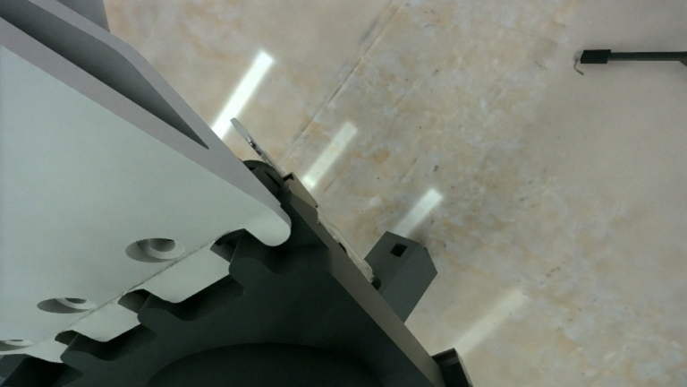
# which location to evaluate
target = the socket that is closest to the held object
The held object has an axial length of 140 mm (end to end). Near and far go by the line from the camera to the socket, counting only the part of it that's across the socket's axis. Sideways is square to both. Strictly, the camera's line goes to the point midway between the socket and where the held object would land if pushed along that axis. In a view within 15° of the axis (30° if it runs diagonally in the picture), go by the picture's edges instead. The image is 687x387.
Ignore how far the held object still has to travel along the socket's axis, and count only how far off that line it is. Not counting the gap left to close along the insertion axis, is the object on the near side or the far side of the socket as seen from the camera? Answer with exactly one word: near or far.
near
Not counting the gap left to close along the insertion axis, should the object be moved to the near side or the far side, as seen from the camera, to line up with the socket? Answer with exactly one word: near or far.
far
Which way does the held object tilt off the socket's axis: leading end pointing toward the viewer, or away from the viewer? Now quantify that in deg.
1 degree away
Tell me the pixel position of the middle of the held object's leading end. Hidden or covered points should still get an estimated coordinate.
(367, 278)
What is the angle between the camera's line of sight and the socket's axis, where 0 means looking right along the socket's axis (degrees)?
42
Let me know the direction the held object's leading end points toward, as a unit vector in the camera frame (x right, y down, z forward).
[0.50, 0.70, 0.51]
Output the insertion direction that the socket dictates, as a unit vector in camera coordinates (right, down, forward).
[0.50, 0.71, 0.50]
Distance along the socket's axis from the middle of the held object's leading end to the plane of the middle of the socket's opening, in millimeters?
9.6 mm
